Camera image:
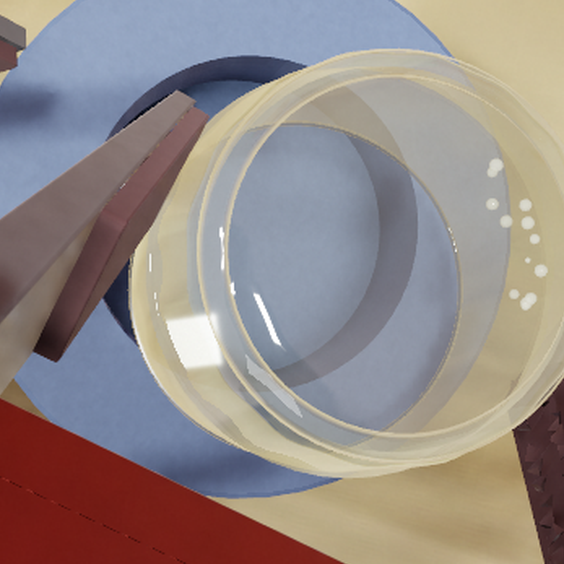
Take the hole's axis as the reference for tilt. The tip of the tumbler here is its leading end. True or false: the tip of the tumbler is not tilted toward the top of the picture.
True
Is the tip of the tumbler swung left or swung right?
It's swung right.
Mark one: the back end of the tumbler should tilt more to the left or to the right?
right
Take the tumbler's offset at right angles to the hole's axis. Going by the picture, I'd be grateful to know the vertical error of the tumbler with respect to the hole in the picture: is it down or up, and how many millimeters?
Down, 14 mm
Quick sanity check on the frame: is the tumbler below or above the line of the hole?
Below
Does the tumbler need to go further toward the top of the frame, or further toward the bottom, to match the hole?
Further toward the top
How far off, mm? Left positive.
-8 mm
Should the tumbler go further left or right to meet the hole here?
left
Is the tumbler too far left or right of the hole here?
right
